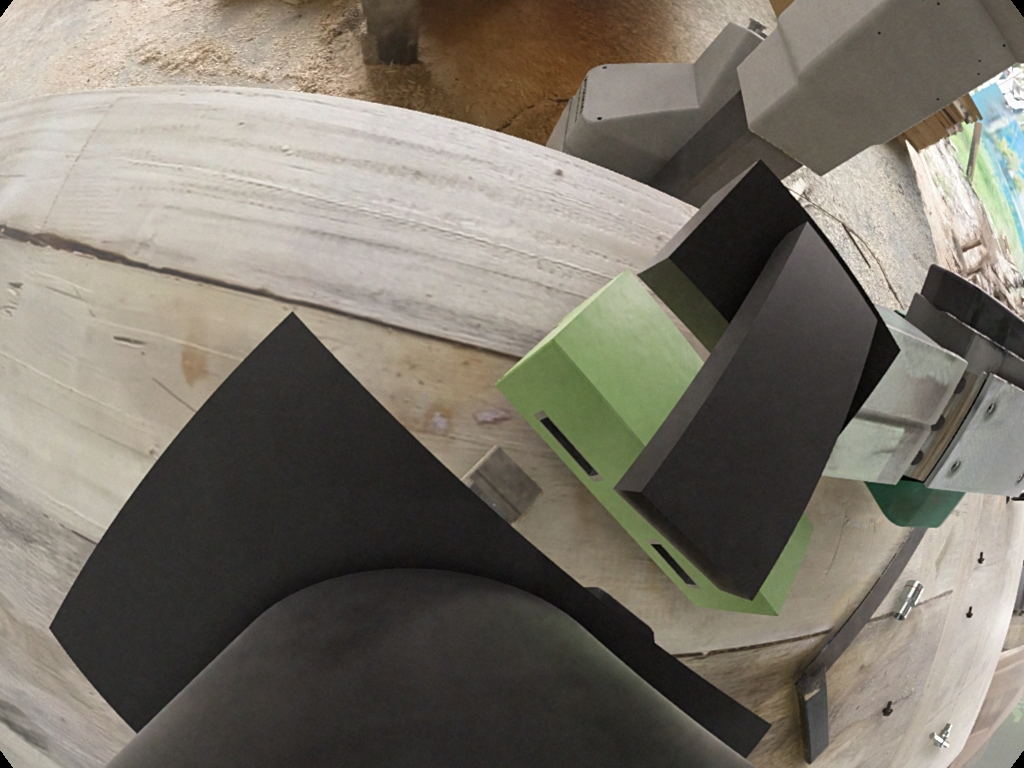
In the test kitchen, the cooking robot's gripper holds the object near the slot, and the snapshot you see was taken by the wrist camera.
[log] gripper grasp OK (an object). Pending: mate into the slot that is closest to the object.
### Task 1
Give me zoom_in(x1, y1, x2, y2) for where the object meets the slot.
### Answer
zoom_in(440, 350, 600, 510)
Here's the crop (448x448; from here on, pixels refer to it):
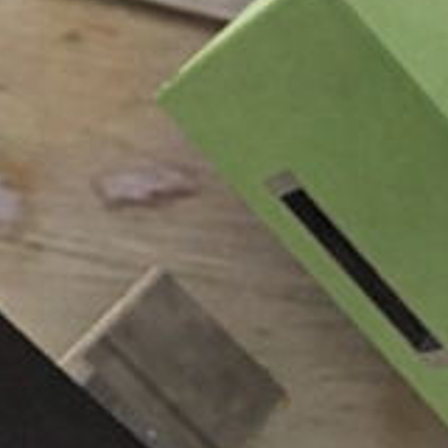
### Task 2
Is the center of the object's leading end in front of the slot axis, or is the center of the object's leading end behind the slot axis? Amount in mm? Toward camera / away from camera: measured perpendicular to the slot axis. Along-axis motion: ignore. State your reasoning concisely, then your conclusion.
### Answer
Leading end at [223, 333], slot at [362, 273]
Gap along the axis ≈ 15.9 mm
Pushed straight in, it lands at [292, 257]
Its miss has a component of 34.1 px away from the viewer
Scale that way ≈ 3.15 px/mm
Offset = 34.1 / 3.15 = 10.8 mm
Answer: Behind, 10.8 mm
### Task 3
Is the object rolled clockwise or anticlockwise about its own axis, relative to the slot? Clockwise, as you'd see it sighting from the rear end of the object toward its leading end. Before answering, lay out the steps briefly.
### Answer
Across its leading end, its midline runs from [156, 264] to [290, 399]
Matched to the slot, that would run from [159, 262] to [286, 401]
So it's rolled about 6° anticlockwise
Answer: Anticlockwise
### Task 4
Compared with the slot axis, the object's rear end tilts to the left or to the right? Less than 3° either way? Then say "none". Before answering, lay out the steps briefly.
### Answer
Leading end at [223, 333]
10 mm back along its center line: [178, 381]
If it were straight, that would be at [177, 382]
The difference has a component of 0.5 px to the right
At about 7.29 px/mm, that's 0.5 / 7.29 = 0.1 mm
Its rear end leans asin(0.1 / 10) = 1° that way, so its leading end points to the left
Answer: none
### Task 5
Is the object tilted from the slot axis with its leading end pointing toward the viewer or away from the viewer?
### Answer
Away
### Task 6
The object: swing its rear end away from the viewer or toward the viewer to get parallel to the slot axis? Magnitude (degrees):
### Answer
Away, 4°
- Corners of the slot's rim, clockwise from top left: [278, 197], [301, 186], [445, 349], [419, 354]
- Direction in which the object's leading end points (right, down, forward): [0.62, -0.58, 0.53]
